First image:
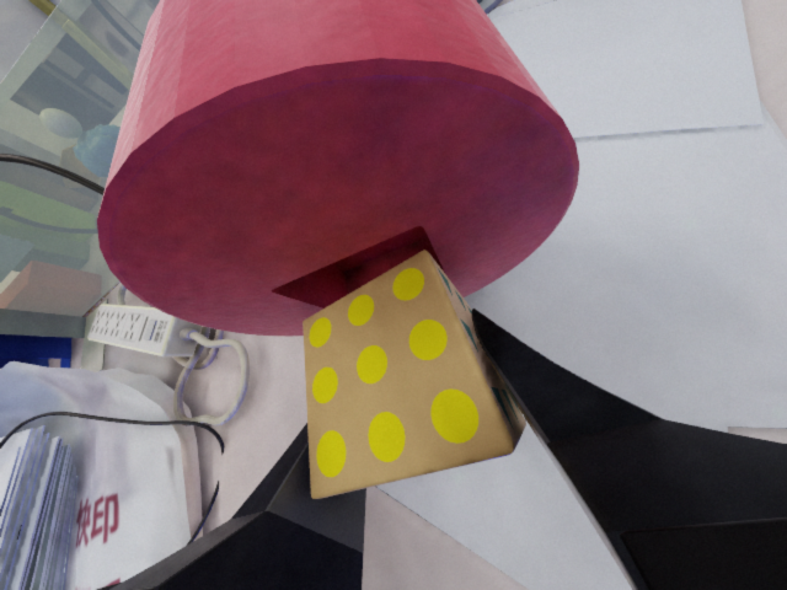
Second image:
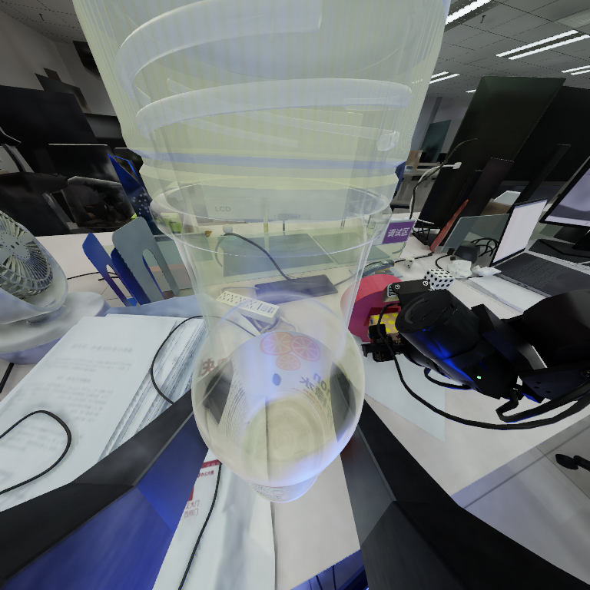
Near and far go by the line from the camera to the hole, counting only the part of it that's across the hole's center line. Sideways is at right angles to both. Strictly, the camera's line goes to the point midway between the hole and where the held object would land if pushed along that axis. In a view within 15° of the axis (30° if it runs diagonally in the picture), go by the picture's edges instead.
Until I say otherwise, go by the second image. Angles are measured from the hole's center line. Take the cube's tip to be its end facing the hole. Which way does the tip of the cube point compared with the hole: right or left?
Left
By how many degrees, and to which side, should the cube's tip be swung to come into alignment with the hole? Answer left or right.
10 degrees, right
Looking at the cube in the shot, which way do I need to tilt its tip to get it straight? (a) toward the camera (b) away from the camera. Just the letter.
a
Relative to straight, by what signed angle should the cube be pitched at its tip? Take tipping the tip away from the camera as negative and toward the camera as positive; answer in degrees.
+6°
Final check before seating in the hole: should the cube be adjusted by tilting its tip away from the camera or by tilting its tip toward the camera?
It should be adjusted by tilting its tip 6° toward the camera.
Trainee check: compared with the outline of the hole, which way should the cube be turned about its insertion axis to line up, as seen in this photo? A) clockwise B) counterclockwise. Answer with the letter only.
A
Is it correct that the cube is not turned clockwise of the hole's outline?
Yes
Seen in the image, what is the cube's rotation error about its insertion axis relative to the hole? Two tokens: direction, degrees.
anticlockwise 7
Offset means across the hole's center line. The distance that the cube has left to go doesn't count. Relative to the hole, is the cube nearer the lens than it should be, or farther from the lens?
Farther
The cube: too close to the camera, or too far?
Too far
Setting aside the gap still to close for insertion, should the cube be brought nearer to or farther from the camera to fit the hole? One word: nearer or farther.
nearer
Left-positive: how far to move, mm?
-3.9 mm
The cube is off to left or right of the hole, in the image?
Left
